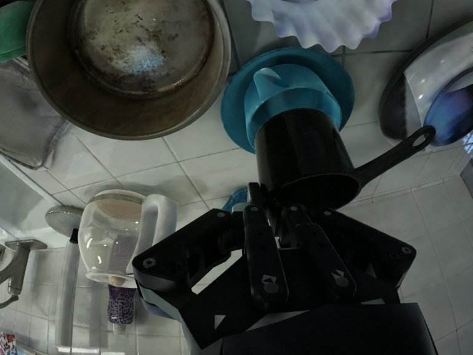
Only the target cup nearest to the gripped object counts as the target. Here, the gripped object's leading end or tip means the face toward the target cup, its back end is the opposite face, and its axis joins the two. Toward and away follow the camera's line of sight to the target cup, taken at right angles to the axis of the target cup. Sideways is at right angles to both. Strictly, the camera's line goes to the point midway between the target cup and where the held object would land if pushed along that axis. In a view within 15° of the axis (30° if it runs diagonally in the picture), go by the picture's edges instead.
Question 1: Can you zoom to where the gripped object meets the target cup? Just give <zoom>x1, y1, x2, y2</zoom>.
<zoom>170, 30, 400, 260</zoom>
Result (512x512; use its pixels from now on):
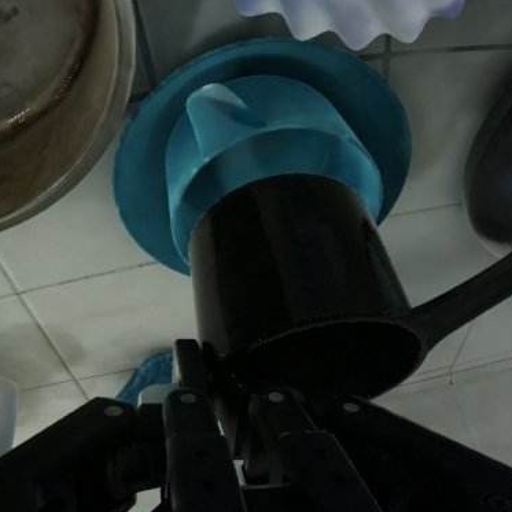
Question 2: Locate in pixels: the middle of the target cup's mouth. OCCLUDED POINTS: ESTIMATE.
(281, 218)
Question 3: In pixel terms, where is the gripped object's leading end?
(279, 235)
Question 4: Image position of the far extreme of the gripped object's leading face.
(295, 280)
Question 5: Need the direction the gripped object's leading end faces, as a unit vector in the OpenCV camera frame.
[-0.08, -0.86, 0.51]
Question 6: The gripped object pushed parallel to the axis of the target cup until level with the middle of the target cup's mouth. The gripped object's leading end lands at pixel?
(265, 197)
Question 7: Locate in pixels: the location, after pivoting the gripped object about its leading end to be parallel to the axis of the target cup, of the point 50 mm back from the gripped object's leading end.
(314, 343)
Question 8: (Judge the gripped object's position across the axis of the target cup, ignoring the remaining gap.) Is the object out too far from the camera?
No
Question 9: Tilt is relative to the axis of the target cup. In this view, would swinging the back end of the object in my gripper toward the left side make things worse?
Yes
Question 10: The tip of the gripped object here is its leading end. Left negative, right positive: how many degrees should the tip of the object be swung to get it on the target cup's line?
-3°
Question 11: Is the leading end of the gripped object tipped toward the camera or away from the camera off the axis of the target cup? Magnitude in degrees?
Toward, 5°
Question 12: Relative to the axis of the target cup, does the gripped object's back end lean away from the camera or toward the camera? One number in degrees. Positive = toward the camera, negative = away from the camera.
-5
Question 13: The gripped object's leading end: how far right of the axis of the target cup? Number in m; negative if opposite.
-0.003
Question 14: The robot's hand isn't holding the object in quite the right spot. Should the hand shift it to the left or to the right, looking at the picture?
It should shift it to the right.
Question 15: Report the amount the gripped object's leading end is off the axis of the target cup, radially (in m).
0.015 m
